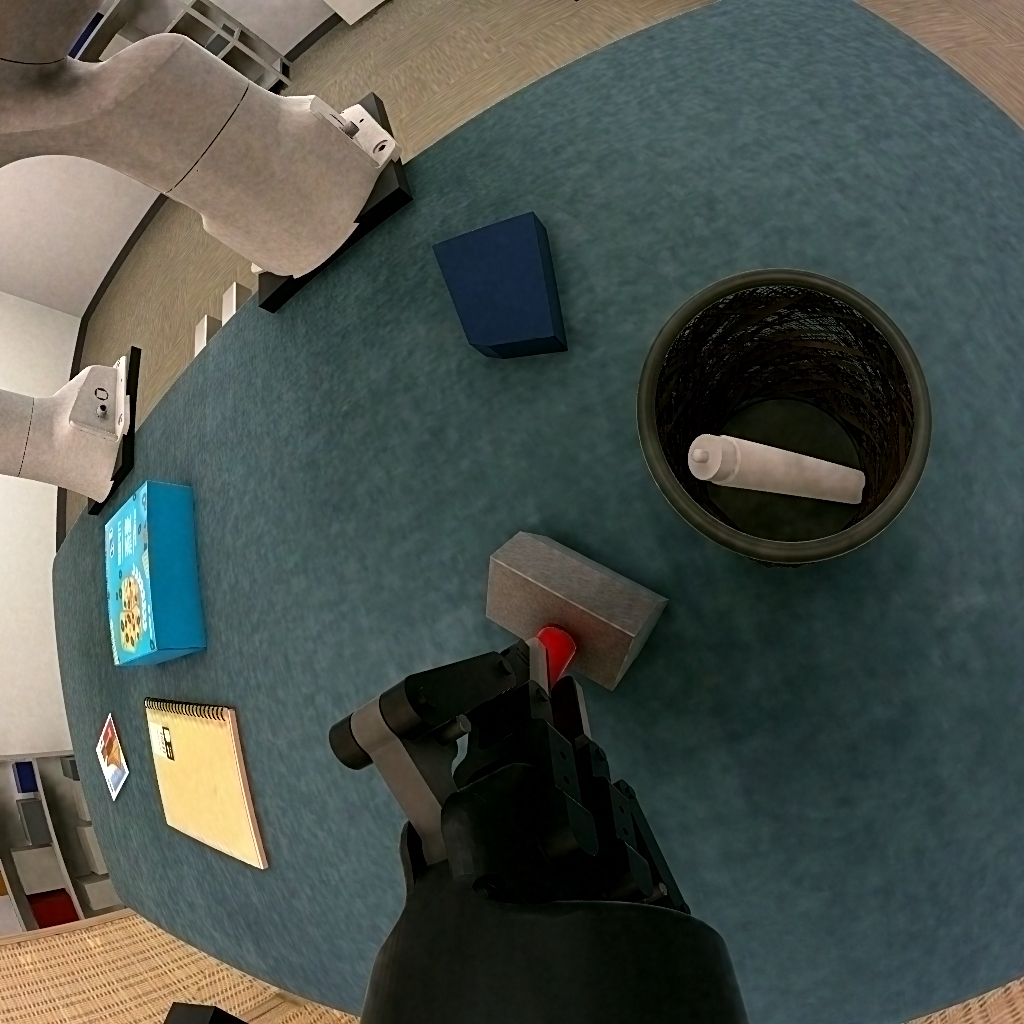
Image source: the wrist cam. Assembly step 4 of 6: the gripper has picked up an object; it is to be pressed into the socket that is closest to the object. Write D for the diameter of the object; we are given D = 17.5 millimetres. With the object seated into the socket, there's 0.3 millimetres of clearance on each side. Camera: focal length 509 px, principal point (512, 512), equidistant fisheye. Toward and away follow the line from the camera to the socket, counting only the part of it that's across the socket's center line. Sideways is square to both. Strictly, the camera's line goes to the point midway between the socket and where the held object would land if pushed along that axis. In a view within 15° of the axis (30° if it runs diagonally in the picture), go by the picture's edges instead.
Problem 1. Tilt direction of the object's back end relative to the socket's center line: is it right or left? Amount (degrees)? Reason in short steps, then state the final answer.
Leading end at (558, 640)
10 mm back along its center line: (547, 656)
If it were straight, that would be at (545, 655)
The difference has a component of 2.5 px right
At about 2.35 px/mm, that's 2.5 / 2.35 = 1.1 mm
Its back end leans asin(1.1 / 10) = 6° that way, so its leading end points left
=> 6° right

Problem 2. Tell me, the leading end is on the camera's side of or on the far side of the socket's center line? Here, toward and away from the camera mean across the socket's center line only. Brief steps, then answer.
Leading end at (558, 640), socket at (558, 639)
Gap along the axis ≈ 2.0 mm
Pushed straight in, it lands at (560, 638)
Its miss has a component of 2.4 px towards the camera
Scale that way ≈ 1.35 px/mm
Offset = 2.4 / 1.35 = 1.8 mm
=> Camera's side

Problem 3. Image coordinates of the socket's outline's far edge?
(550, 648)

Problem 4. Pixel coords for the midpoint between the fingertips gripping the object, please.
(538, 683)

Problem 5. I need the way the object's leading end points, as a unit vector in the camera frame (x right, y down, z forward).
[0.49, -0.50, 0.71]
